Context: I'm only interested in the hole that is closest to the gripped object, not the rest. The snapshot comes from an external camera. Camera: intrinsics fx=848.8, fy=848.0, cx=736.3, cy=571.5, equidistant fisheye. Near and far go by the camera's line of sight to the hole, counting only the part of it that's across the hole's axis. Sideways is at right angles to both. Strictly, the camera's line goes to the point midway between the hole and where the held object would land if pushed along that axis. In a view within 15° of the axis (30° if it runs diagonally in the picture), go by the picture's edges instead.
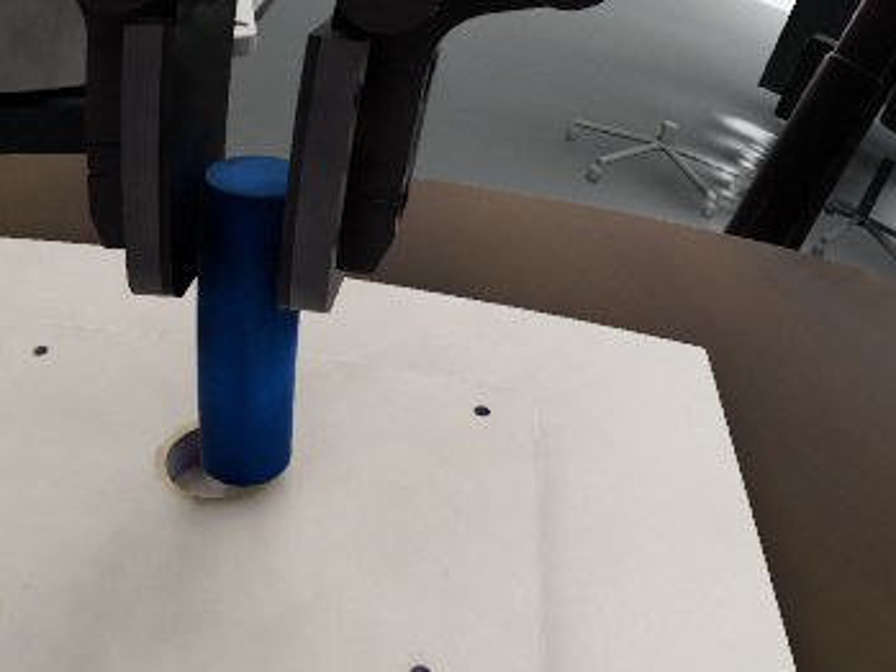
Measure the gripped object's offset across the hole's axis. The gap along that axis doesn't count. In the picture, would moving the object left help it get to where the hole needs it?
Yes
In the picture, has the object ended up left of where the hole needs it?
No
